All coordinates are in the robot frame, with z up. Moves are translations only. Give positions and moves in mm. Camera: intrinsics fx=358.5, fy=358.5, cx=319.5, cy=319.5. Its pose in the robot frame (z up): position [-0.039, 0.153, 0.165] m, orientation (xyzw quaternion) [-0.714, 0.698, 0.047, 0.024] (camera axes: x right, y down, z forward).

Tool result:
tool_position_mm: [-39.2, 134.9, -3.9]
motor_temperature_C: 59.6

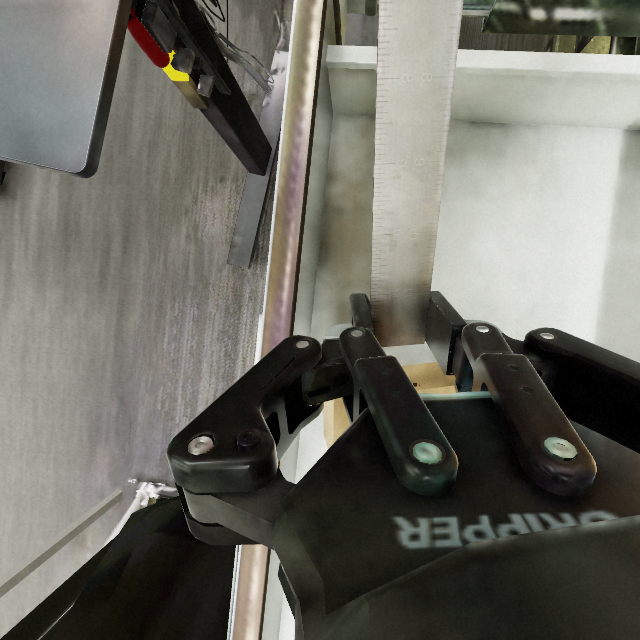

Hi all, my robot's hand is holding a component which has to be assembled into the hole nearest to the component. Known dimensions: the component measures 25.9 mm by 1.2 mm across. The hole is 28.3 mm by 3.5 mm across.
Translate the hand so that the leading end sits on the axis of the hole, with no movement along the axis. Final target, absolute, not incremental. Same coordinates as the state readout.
[-35.3, 133.3, -13.9]
